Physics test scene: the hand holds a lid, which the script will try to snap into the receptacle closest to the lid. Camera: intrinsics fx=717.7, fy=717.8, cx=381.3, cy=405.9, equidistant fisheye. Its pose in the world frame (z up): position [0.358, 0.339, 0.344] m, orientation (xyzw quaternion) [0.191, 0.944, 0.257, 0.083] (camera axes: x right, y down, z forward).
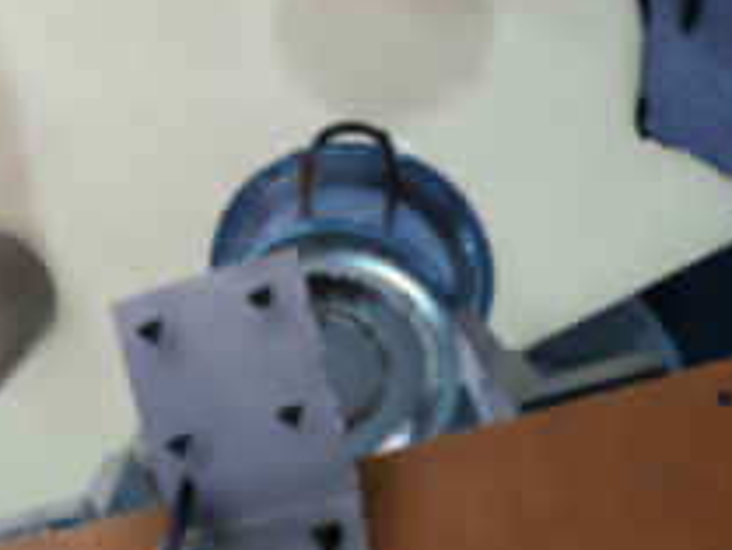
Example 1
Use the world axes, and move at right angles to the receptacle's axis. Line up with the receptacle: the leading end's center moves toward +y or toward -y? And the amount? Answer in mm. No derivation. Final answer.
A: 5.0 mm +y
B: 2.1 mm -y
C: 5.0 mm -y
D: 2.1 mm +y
B
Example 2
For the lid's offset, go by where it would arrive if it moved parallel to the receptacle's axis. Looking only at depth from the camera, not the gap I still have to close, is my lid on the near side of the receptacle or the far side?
It's on the far side.
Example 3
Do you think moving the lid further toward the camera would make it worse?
No
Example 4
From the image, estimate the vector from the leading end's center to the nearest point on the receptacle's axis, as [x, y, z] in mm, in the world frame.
[-4.4, -2.1, 0.0]
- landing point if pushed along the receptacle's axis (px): (321, 356)
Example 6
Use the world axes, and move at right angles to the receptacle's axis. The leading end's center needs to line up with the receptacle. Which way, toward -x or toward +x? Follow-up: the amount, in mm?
-x, 4.4 mm
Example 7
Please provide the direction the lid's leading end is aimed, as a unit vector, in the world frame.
[0.13, -0.03, -0.99]
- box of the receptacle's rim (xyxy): [217, 230, 452, 444]
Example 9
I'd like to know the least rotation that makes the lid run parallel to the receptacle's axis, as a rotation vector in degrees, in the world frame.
[2, 7, 0]
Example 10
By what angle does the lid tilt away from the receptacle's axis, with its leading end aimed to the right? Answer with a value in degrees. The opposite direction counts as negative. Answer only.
-7
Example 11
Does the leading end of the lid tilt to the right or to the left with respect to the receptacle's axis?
left
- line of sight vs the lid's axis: 27°
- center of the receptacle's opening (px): (332, 344)
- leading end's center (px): (317, 370)
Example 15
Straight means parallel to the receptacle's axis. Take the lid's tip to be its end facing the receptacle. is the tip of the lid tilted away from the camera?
yes
